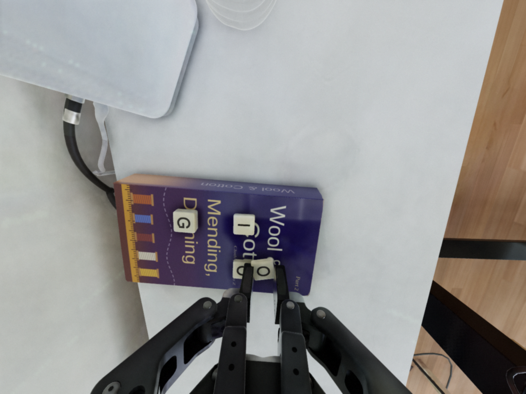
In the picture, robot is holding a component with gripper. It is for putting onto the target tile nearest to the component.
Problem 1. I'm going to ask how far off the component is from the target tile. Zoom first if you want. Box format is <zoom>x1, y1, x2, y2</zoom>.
<zoom>200, 210, 320, 330</zoom>
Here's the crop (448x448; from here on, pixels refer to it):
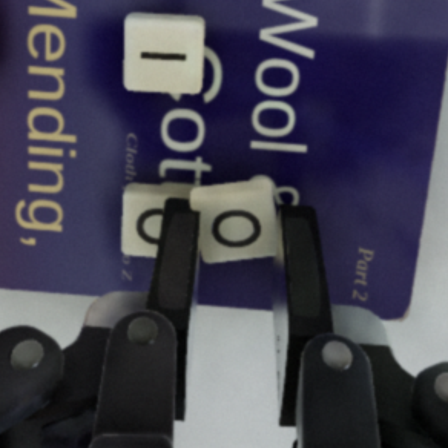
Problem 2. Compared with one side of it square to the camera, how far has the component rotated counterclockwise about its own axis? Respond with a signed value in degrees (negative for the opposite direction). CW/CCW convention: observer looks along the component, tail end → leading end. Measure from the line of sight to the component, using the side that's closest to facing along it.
11
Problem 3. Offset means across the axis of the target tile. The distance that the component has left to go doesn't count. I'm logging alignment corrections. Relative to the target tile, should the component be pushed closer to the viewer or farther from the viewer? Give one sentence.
It should be pushed farther from the viewer.
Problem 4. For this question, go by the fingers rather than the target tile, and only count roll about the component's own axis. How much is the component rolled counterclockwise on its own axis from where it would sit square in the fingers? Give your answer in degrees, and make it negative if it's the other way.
14
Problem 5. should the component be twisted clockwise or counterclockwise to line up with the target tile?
clockwise
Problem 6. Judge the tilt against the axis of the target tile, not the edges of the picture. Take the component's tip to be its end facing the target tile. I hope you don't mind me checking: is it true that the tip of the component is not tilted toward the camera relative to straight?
No
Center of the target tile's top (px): (158, 227)
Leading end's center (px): (236, 215)
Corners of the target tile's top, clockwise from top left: (122, 191), (198, 197), (193, 262), (120, 256)
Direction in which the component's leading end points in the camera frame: [0.02, -0.31, 0.95]
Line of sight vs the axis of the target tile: 37°
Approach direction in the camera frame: [0.02, -0.24, 0.97]
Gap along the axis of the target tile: 9.6 mm
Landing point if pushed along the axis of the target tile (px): (236, 192)
